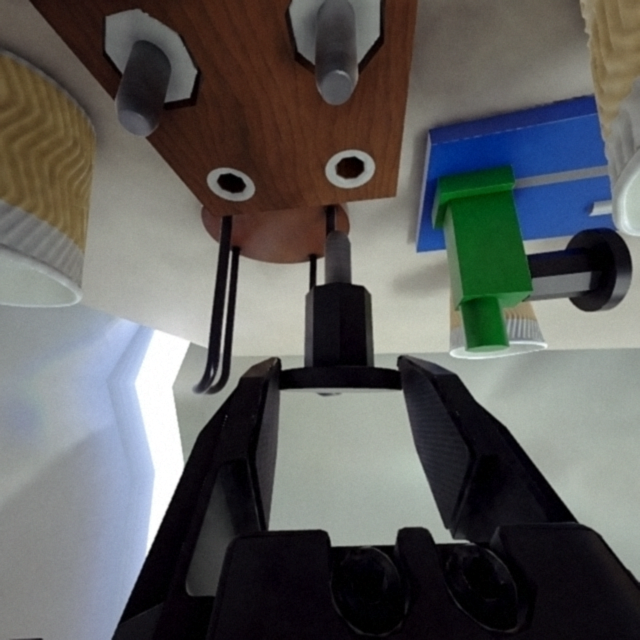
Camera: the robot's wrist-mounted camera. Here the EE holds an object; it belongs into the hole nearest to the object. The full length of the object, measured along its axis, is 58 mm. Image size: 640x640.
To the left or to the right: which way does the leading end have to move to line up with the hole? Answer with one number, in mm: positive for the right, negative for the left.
5.5
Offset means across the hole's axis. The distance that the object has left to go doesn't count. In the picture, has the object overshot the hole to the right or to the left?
It has overshot to the left.
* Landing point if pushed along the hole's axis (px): [336, 170]
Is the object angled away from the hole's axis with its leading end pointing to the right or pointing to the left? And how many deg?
0.2 deg right
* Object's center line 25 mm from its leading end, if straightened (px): [338, 296]
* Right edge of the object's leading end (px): [348, 234]
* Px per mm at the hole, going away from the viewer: 1.9
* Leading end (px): [337, 235]
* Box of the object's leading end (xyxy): [326, 229, 348, 240]
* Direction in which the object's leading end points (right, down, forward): [0.01, -0.96, 0.27]
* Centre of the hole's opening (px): [349, 170]
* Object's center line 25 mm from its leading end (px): [338, 296]
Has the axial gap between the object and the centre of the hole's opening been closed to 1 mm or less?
No
